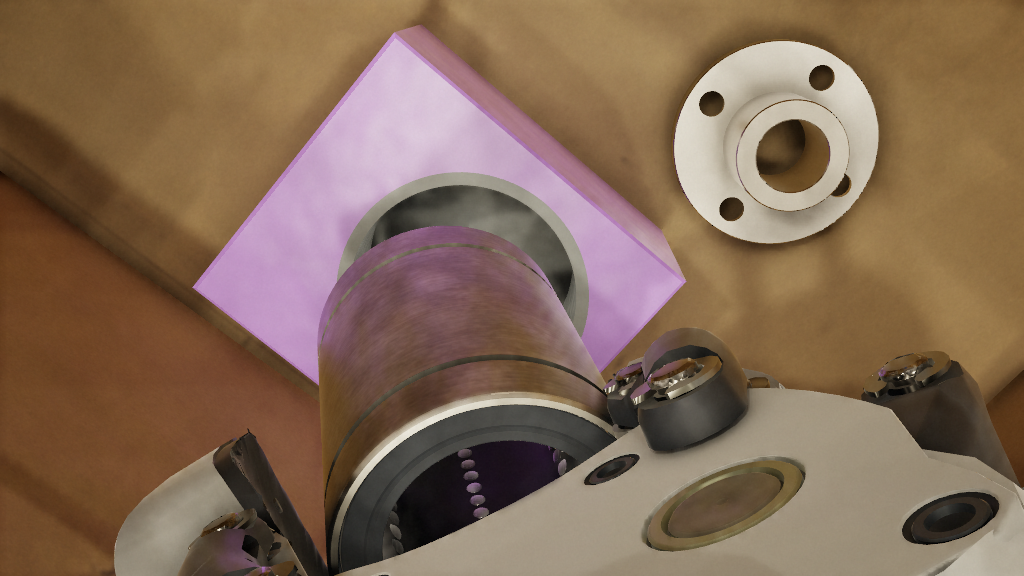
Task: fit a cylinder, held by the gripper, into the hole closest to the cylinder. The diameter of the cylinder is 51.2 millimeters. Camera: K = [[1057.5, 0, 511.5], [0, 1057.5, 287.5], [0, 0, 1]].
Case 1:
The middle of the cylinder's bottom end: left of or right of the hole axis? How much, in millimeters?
left, 2 mm
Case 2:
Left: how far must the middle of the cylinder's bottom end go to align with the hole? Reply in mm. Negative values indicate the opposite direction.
-2
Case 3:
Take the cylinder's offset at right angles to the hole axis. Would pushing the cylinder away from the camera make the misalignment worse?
Yes
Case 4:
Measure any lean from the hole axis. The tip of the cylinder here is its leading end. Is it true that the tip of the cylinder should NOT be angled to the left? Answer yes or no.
yes
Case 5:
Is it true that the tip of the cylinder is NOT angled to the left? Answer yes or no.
no
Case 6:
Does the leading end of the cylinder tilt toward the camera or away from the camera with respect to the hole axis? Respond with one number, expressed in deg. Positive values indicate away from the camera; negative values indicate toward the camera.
-4
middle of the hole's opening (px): [462, 297]
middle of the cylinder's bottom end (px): [441, 339]
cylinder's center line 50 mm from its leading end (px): [478, 470]
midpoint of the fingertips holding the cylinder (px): [482, 487]
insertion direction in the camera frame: [0.03, -0.27, 0.96]
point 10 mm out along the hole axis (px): [459, 309]
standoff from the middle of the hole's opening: 30 mm
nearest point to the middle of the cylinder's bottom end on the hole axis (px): [451, 337]
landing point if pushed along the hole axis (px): [453, 299]
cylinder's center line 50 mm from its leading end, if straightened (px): [413, 436]
